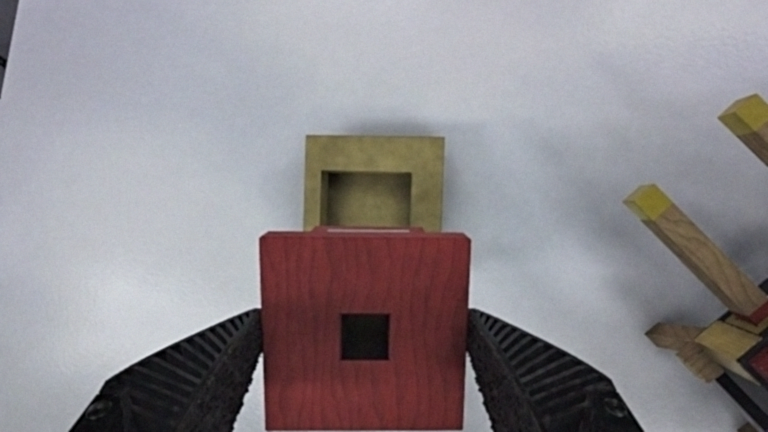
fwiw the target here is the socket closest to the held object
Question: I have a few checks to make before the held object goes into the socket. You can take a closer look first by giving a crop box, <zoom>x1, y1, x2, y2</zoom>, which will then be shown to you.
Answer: <zoom>250, 40, 610, 400</zoom>
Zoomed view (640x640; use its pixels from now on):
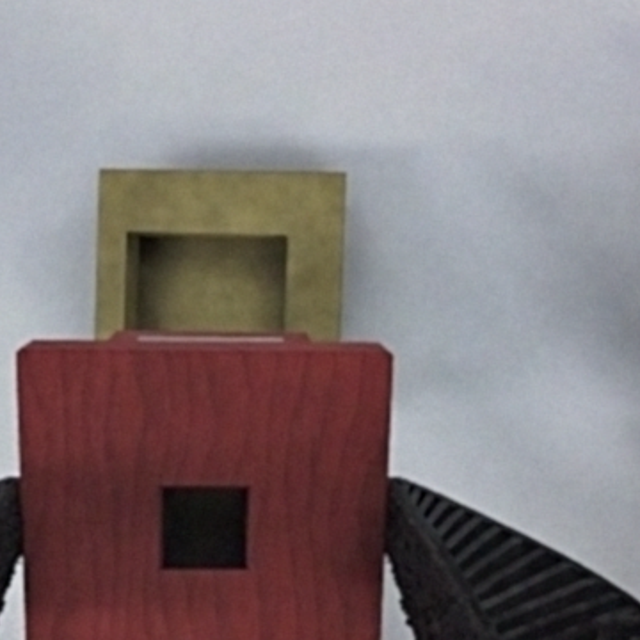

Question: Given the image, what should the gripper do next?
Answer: Tilt the held object's tail end 7 deg to the left and 7 deg toward the top of the picture, pivoting on its leading end. Shift the held object 9 mm to the left and 30 mm toward the top of the picture. Then guide it straight in.
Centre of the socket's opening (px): (203, 314)
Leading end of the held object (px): (210, 424)
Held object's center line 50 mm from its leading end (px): (206, 493)
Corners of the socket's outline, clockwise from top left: (126, 231), (287, 234), (282, 399), (121, 391)
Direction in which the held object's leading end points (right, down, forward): [-0.02, -0.14, 0.99]

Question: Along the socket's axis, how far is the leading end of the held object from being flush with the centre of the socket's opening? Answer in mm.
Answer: Unclear when looking along the axis: about 33 to 59 mm. A look from the side would help.
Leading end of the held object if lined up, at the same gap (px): (180, 318)
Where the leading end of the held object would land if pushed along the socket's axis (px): (228, 402)
